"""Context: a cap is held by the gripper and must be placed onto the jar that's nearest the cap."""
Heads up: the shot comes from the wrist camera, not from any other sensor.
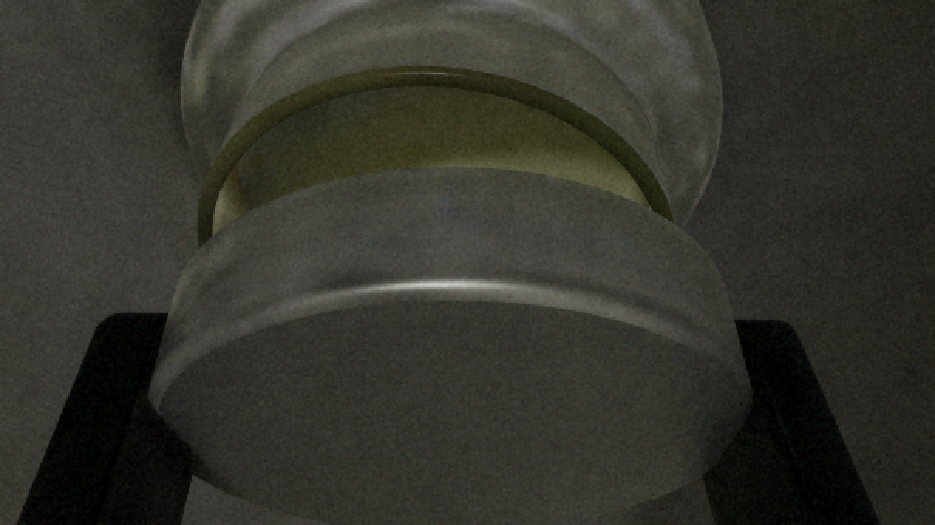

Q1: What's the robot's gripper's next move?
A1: Tilt the cap's back end 4° left and 10° towards the camera, pivoting on its leading end. Shift the cap 2.8 mm left and 2.7 mm towards the camera. Then slide it straight on.
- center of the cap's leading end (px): [451, 341]
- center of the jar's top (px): [434, 275]
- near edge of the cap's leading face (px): [476, 165]
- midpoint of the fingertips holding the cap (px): [451, 324]
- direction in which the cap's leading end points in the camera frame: [-0.01, -0.77, 0.63]
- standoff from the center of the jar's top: 7.9 mm
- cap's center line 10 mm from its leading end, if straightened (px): [446, 413]
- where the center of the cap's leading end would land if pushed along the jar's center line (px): [455, 292]
